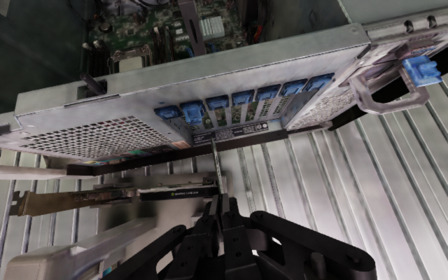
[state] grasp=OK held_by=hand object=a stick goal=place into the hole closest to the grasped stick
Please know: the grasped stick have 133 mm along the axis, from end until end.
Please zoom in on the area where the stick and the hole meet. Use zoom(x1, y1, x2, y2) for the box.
zoom(70, 0, 330, 260)
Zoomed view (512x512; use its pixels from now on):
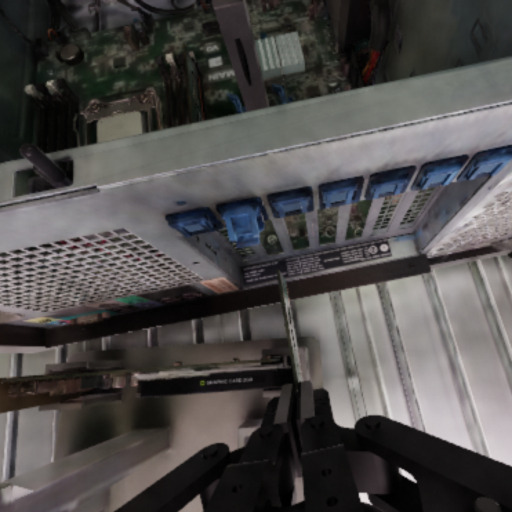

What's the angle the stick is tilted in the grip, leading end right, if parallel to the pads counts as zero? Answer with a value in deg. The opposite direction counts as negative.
0

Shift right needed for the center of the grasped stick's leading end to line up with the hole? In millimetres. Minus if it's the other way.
-0.3

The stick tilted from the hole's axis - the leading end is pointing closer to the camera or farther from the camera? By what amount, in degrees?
Closer, 1°

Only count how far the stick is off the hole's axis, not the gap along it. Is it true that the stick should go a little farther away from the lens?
No

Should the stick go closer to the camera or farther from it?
Closer
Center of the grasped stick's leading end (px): [281, 275]
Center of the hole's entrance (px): [244, 64]
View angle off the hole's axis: 39°
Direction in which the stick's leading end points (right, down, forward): [-0.18, -0.95, 0.24]
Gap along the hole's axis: 133.6 mm
